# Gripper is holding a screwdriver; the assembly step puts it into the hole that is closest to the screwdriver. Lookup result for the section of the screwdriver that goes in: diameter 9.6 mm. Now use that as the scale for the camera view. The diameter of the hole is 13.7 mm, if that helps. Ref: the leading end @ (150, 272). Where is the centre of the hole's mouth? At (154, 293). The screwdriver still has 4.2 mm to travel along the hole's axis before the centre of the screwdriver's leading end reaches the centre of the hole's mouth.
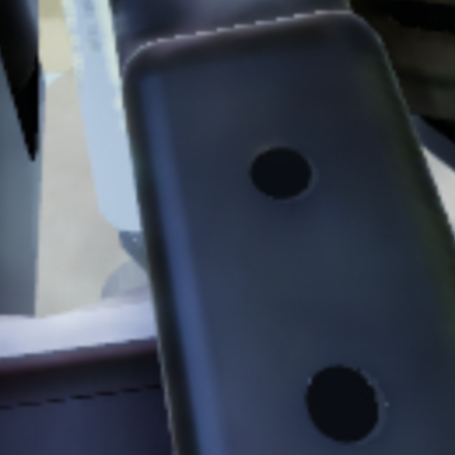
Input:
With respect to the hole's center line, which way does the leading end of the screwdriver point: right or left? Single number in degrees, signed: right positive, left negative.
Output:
0
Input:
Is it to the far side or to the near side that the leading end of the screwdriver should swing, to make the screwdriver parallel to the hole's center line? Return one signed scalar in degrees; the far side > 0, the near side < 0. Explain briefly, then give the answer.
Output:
Leading end at (150, 272)
30 mm back along its center line: (120, 89)
If it were straight, that would be at (114, 60)
The difference has a component of 26.7 px to the near side
At about 5.24 px/mm, that's 26.7 / 5.24 = 5.1 mm
Its back end leans asin(5.1 / 30) = 10° that way, so its leading end points to the far side
=> -10
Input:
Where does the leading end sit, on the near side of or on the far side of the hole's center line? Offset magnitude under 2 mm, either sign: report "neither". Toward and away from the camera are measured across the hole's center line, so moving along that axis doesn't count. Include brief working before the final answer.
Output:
Leading end at (150, 272), hole at (154, 293)
Gap along the axis ≈ 4.2 mm
Pushed straight in, it lands at (155, 299)
Its miss has a component of 6.3 px to the near side
Scale that way ≈ 6.24 px/mm
Offset = 6.3 / 6.24 = 1.0 mm
=> neither
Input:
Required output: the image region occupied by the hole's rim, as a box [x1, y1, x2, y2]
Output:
[100, 252, 209, 338]
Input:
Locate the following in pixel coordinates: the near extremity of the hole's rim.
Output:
(162, 337)
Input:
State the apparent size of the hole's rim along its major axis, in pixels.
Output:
111 px
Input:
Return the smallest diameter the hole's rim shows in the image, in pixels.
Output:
84 px
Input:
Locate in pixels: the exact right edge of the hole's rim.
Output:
(209, 282)
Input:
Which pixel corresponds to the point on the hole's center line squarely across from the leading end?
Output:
(150, 265)
